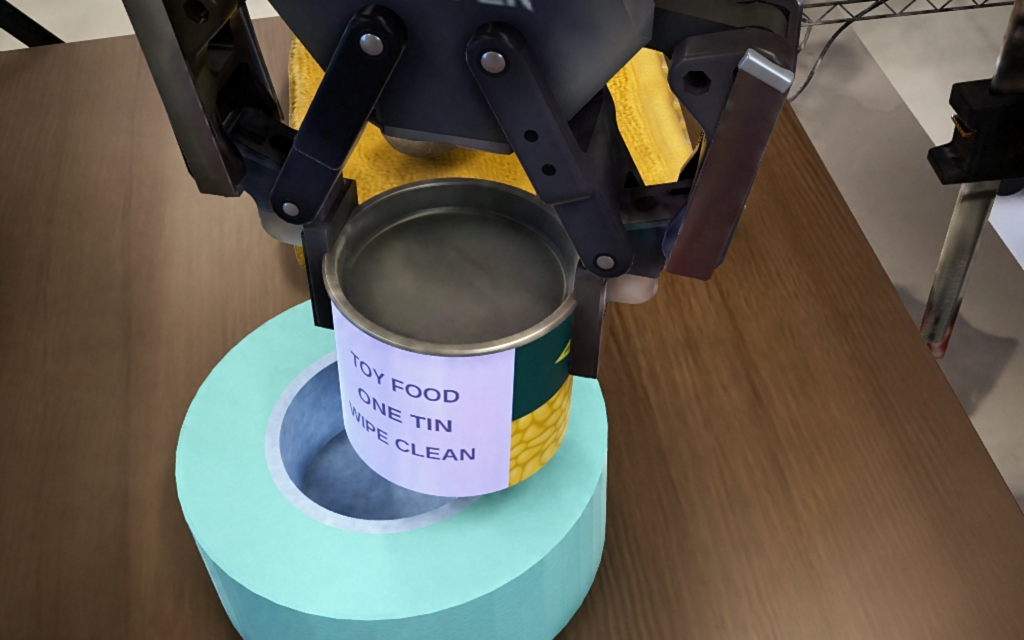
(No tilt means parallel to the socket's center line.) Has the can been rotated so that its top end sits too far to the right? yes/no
yes
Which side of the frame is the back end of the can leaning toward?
Right
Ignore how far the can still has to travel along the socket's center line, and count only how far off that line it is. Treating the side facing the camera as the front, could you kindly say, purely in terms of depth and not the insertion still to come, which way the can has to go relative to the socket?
Toward the back
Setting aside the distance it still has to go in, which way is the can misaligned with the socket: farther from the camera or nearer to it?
Nearer
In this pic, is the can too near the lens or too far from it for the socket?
Too near
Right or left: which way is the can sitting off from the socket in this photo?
right
